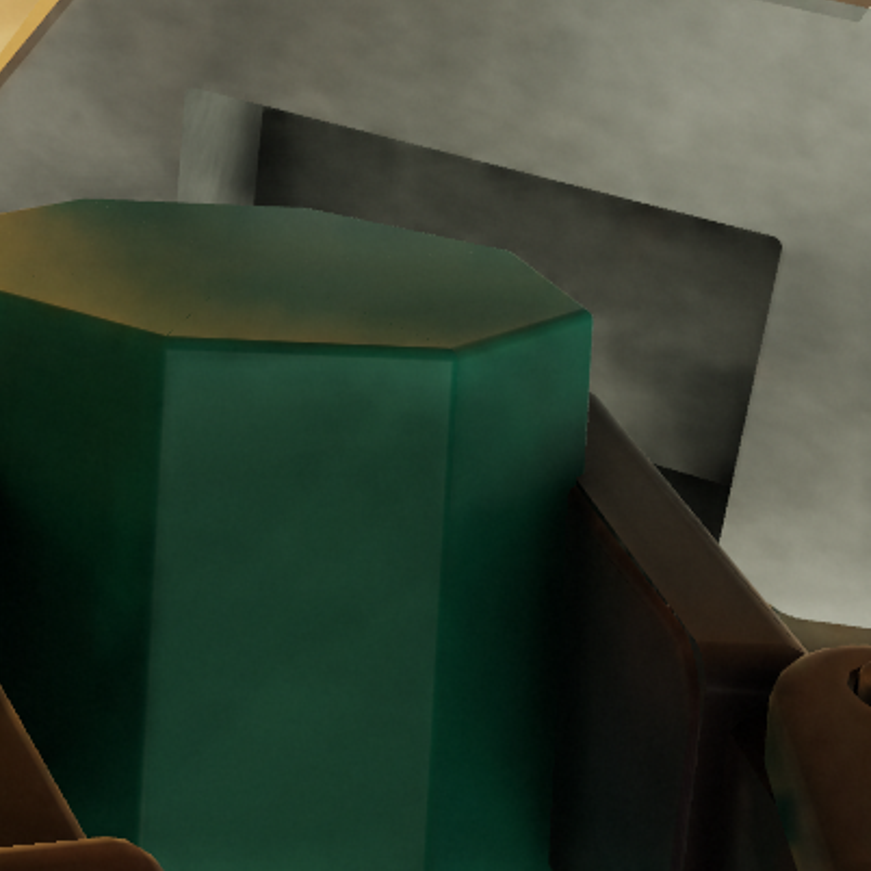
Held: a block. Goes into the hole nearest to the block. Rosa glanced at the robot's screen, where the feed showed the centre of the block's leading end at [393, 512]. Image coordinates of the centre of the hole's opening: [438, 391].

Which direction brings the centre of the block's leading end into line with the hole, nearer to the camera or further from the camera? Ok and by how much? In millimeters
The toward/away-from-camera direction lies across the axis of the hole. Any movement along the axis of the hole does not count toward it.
0 mm

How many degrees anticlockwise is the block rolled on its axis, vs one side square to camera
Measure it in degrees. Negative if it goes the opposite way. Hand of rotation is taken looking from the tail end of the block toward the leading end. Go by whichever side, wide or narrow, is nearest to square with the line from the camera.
-31

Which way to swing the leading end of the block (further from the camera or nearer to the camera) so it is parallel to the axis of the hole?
nearer

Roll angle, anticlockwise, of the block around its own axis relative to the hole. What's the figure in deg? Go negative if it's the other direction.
13

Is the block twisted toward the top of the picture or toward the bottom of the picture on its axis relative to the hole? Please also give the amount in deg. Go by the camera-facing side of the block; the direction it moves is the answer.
up, 13°

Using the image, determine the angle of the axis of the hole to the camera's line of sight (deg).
41°

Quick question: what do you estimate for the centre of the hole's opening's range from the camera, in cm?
19.0 cm

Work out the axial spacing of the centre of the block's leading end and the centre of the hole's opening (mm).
13 mm

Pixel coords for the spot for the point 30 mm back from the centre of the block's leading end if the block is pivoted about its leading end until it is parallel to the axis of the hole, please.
[259, 855]

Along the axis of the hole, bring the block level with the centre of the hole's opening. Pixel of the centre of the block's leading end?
[438, 393]

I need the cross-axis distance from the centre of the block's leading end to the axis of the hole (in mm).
0 mm
